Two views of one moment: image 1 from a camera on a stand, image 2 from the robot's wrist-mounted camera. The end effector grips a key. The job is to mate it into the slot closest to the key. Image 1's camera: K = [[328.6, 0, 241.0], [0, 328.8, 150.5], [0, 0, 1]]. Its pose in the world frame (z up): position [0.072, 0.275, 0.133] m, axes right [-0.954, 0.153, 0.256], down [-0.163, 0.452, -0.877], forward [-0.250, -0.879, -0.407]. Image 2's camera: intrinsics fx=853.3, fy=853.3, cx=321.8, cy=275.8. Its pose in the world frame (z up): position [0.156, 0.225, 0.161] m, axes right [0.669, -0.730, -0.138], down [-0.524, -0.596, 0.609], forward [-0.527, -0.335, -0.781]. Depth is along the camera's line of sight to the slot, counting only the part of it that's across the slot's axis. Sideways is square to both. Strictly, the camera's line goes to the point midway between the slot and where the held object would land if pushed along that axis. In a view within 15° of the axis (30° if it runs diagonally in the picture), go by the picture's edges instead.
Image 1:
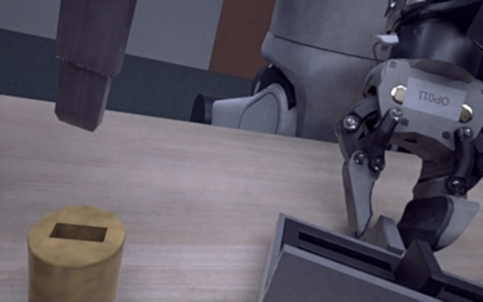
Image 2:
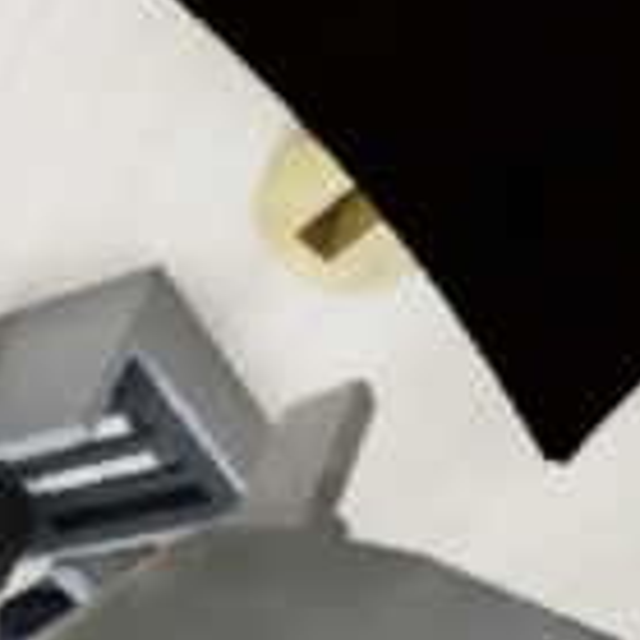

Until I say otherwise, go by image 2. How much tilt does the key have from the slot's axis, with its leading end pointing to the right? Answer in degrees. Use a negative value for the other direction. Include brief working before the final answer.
Leading end at (336,390)
10 mm back along its center line: (310,452)
If it were straight, that would be at (325,454)
The difference has a component of 15.6 px to the left
At about 8.96 px/mm, that's 15.6 / 8.96 = 1.7 mm
Its tail end leans asin(1.7 / 10) = 10° that way, so its leading end points to the right
Final answer: 10
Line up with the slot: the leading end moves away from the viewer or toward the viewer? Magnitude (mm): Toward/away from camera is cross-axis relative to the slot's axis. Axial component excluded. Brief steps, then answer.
Image 2: leading end at (336,390), slot at (345,220)
Image 1: leading end at (77,126), slot at (79,232)
Let g be the gap along the axis, d the offset away from image 2's camera, and s the offset to the right in image 2
s ≈ 3.2 mm
In image 2 it looks 20.2 mm out along the axis: 0.57 g + 0.82 d - 0.02 s = 20.2
In image 1 it looks -2.7 mm across the axis (right is positive): 0.92 d - 0.39 s = -2.7
Solving: g = 37.8 mm, d = -1.6 mm
Final answer: 1.6 mm away
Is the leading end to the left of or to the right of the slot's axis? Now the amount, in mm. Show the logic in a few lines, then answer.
Leading end at (336,390), slot at (345,220)
Gap along the axis ≈ 37.9 mm
Pushed straight in, it lands at (367,216)
Its miss has a component of 20.4 px to the right
Scale that way ≈ 6.42 px/mm
Offset = 20.4 / 6.42 = 3.2 mm
Final answer: 3.2 mm right
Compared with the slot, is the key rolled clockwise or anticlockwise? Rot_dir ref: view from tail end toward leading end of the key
Clockwise
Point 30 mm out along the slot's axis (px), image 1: (85,154)
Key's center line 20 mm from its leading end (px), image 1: (88,63)
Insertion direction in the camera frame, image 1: [-0.26, 0.88, 0.41]
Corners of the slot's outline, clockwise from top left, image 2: (293,235), (365,174), (400,205), (327,263)
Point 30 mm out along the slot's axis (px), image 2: (318,350)
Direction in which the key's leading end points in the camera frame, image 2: [0.31, -0.59, 0.75]
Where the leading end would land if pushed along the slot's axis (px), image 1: (71,228)
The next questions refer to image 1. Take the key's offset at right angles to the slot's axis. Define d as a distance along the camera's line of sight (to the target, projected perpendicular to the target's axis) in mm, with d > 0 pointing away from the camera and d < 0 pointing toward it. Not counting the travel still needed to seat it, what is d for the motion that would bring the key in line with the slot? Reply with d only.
-2.4
